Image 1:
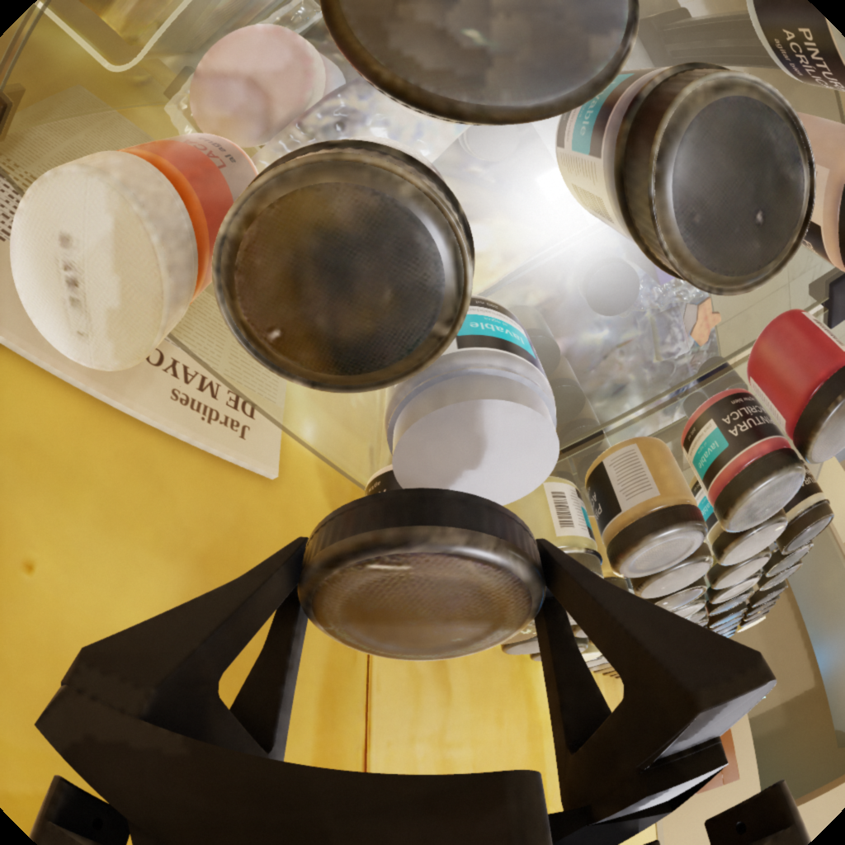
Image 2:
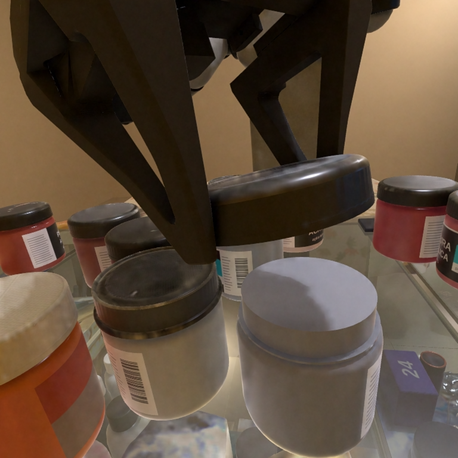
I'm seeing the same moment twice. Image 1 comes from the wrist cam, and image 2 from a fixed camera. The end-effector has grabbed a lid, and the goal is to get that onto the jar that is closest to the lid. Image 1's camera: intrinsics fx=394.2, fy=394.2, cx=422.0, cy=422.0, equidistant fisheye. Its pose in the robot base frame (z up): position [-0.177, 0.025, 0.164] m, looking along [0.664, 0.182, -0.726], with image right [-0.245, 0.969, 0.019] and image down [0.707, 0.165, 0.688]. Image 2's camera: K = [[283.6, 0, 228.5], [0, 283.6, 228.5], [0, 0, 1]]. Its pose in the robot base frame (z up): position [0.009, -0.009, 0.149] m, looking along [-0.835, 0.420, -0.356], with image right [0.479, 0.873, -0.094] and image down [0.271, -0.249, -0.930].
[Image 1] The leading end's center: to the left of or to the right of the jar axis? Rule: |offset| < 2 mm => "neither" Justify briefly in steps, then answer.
Leading end at (421,573), jar at (477,464)
Gap along the axis ≈ 42.2 mm
Pushed straight on, it lands at (419,464)
Its miss has a component of 57.7 px to the left
Scale that way ≈ 2.8 px/mm
Offset = 57.7 / 2.8 = 20.6 mm
=> left
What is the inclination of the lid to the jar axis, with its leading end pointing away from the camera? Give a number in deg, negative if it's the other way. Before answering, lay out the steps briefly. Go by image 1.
Leading end at (421,573)
10 mm back along its center line: (421,602)
If it were straight, that would be at (422,605)
The difference has a component of 2.4 px nearer to the camera
At about 1.25 px/mm, that's 2.4 / 1.25 = 1.9 mm
Its rear end leans asin(1.9 / 10) = 11° that way, so its leading end points further from the camera
=> 11
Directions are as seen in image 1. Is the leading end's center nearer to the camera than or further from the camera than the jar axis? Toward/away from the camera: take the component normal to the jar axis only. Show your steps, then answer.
Image 1: leading end at (421,573), jar at (477,464)
Image 2: leading end at (273,213), jar at (305,286)
Let g be the gap along the axis, d the offset away from image 1's camera, and s the offset to the right in image 1
s ≈ -20.6 mm
In image 1 it looks 29.6 mm out along the axis: 0.77 g + 0.64 d + 0.06 s = 29.6
In image 2 it looks 26.2 mm out along the axis: 0.84 g - 0.25 d + 0.48 s = 26.2
Solving: g = 42.2 mm, d = -2.6 mm
=> nearer
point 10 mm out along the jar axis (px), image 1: (480,486)
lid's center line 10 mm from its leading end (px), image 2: (268,187)
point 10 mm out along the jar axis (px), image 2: (305,267)
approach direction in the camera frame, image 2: [0.09, 0.93, 0.36]
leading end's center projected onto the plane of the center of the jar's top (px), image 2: (277,307)
